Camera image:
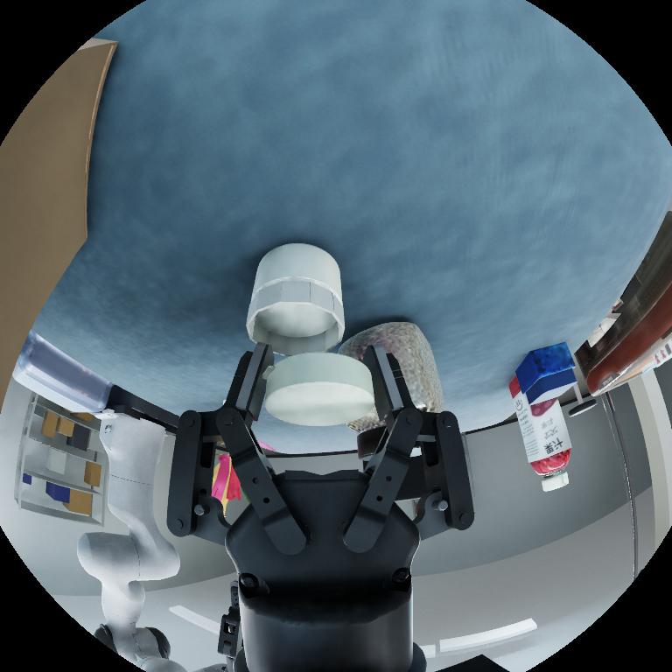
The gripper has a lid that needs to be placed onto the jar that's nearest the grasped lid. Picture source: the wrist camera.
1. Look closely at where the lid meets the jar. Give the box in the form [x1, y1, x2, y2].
[200, 260, 430, 490]
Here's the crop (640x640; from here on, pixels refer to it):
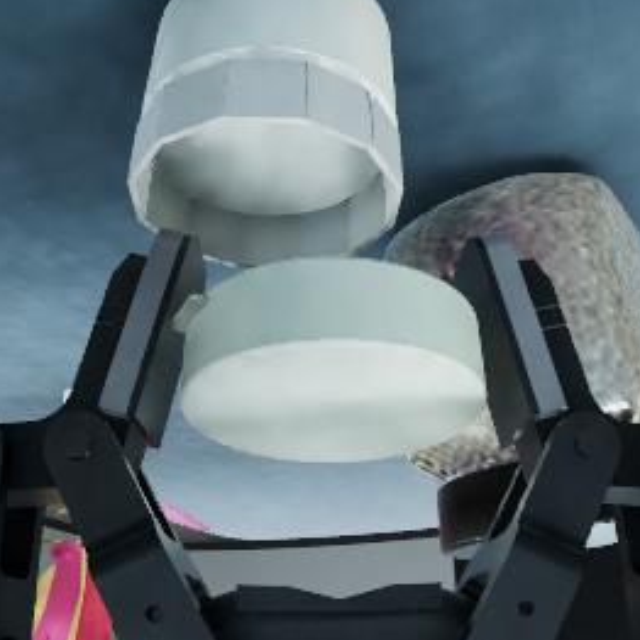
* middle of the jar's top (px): (265, 204)
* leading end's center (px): (332, 336)
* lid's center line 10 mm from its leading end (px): (332, 385)
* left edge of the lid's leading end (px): (187, 333)
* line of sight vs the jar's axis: 56.6 degrees
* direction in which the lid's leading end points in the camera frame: [-0.05, -0.79, 0.61]
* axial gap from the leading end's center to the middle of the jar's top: 22 mm
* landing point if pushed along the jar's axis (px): (330, 234)
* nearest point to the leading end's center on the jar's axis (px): (261, 312)
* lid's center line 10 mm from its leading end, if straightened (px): (333, 386)

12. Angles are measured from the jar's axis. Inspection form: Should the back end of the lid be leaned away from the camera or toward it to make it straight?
The back end should be leaned 5.1° away from the camera.

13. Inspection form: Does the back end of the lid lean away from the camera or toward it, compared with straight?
The back end leans 5.1° toward the camera.

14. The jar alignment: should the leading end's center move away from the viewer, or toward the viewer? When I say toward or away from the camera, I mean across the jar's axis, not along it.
toward

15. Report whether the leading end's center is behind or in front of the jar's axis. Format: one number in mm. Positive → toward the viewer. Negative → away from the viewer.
-10

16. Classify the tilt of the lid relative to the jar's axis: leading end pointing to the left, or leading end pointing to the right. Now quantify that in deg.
right, 0.4 degrees

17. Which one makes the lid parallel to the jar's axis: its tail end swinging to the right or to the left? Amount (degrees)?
right, 0.4 degrees

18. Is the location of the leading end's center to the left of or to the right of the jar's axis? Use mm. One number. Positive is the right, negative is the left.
13
